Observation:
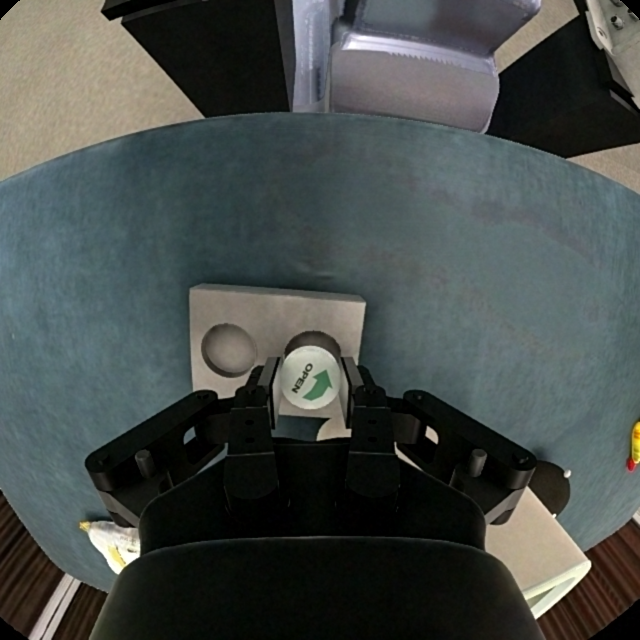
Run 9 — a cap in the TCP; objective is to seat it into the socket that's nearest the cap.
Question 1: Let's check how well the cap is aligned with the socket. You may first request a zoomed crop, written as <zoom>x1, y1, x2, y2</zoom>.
<zoom>250, 310, 380, 440</zoom>
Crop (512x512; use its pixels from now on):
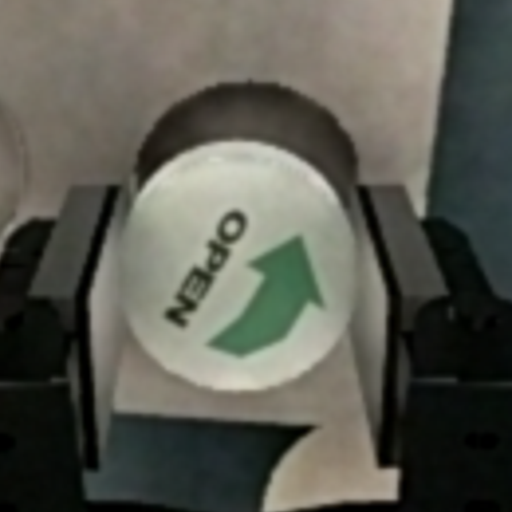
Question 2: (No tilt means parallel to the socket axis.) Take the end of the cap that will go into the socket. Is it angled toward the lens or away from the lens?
Away from the lens
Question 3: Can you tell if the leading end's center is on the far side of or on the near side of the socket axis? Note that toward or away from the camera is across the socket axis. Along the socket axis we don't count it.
far side
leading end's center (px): (237, 254)
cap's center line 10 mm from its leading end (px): (237, 270)
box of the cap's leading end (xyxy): [123, 141, 351, 363]
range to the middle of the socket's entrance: 18.2 cm
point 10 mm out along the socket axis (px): (248, 217)
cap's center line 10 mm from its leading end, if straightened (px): (237, 285)
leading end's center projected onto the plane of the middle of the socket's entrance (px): (236, 208)
